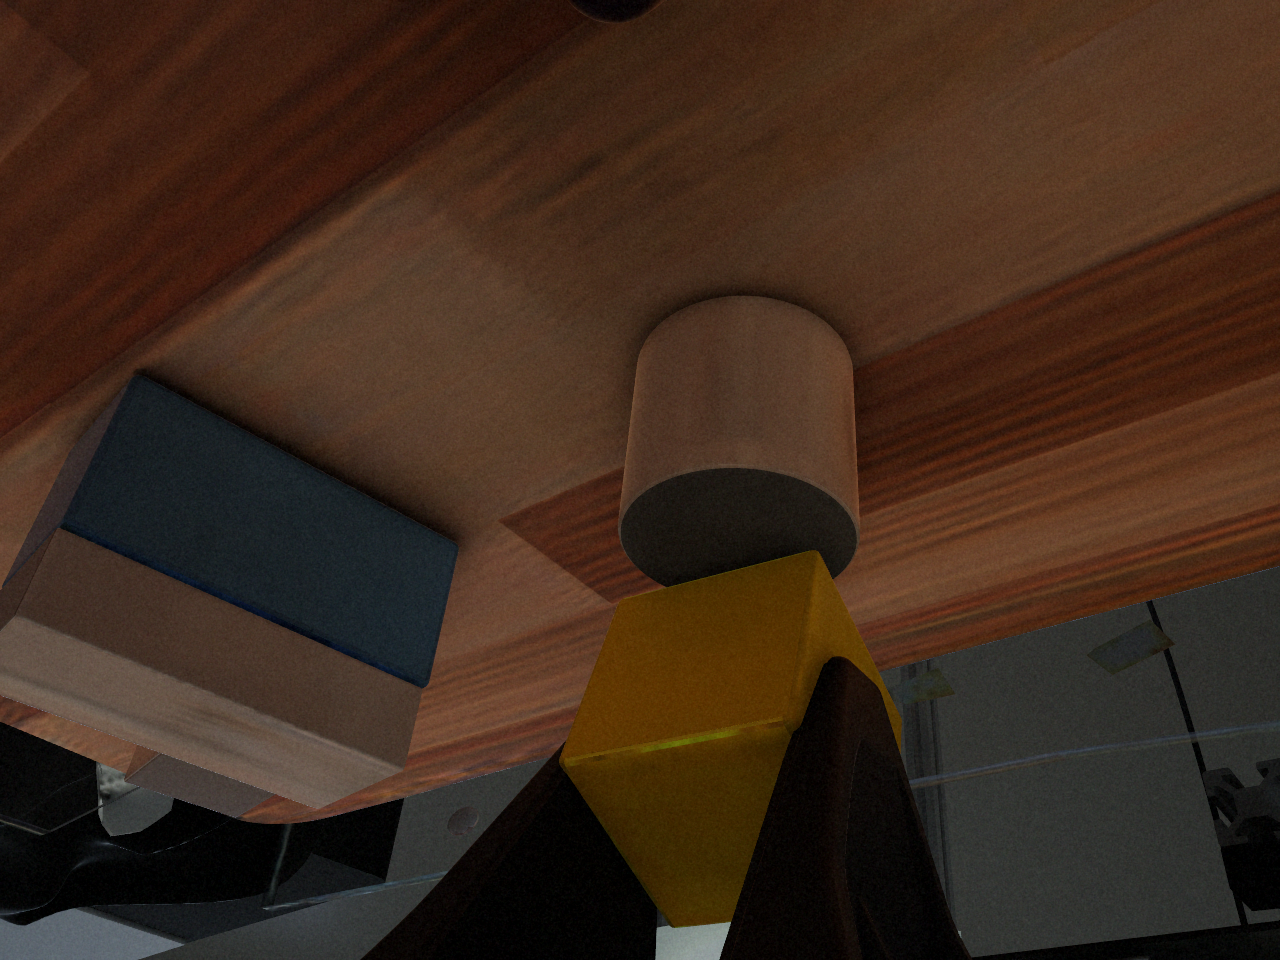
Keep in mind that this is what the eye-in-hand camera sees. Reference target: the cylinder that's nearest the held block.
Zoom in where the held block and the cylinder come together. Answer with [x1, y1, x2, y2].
[440, 370, 1030, 960]
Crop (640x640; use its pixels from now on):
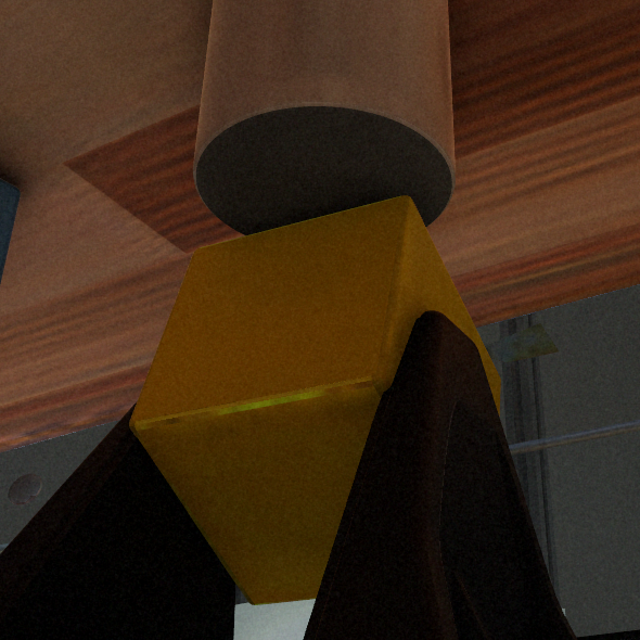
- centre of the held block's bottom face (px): [347, 312]
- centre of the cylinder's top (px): [322, 186]
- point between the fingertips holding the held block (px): [309, 354]
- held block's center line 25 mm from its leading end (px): [315, 472]
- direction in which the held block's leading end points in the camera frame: [0.22, -0.54, 0.81]
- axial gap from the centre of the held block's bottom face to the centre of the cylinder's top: 7.9 mm
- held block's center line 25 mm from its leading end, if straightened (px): [343, 515]
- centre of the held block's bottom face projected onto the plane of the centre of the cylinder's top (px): [348, 256]

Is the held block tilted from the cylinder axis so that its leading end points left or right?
right

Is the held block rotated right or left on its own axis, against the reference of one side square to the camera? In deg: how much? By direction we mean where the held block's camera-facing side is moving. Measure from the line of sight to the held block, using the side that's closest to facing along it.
left, 32.0°

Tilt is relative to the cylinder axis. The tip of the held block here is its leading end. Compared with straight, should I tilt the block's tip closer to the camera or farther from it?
Closer to the camera.

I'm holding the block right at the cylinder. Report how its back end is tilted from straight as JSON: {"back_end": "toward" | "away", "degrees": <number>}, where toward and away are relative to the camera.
{"back_end": "toward", "degrees": 18.5}

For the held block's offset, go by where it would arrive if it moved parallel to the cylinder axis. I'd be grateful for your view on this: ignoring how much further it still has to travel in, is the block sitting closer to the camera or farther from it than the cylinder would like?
farther

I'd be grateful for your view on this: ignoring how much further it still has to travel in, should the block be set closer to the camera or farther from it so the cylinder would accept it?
closer
